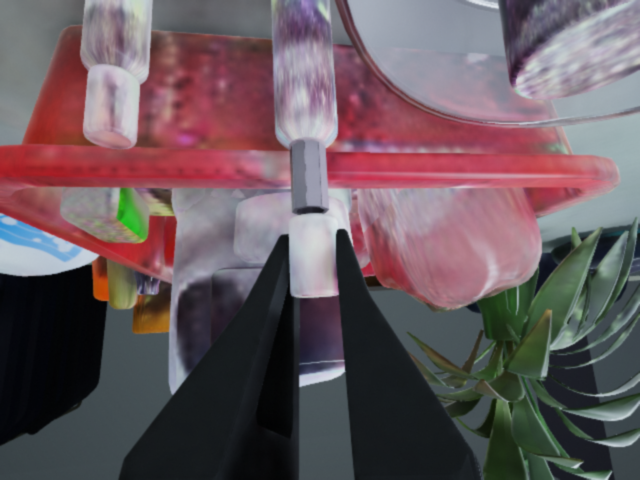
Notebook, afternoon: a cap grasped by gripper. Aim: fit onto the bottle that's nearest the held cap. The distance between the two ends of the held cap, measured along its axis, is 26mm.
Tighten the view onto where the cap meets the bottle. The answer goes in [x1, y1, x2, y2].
[240, 170, 380, 310]
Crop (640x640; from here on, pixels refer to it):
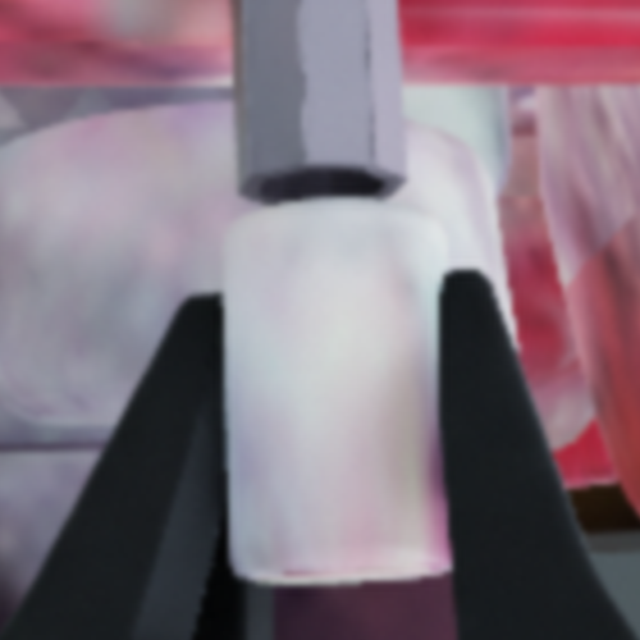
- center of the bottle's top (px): [322, 187]
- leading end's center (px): [333, 226]
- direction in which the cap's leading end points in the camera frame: [-0.04, -0.97, 0.22]
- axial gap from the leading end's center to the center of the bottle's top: 2.6 mm
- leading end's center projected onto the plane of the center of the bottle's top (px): [332, 192]
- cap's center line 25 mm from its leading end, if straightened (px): [350, 562]
